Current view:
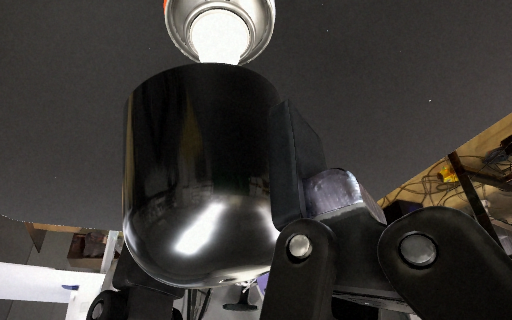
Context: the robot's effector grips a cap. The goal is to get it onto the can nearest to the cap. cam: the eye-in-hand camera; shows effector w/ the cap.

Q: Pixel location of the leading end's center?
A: [206, 121]

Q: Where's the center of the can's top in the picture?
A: [219, 57]

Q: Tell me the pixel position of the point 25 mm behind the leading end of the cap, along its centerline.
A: [214, 186]

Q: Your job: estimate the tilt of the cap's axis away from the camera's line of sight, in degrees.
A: 53

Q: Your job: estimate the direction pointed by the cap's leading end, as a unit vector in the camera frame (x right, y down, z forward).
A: [-0.18, -0.86, 0.48]

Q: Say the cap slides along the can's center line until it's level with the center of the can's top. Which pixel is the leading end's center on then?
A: [210, 47]

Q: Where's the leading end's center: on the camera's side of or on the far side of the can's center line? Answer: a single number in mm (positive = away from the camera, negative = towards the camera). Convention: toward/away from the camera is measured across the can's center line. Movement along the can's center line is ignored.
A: -4.6

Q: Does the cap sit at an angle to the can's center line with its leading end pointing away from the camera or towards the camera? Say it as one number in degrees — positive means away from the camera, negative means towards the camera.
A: -4

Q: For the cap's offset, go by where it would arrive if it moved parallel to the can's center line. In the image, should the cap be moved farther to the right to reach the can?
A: Yes

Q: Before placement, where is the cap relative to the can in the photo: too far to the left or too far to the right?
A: It's too far to the left.
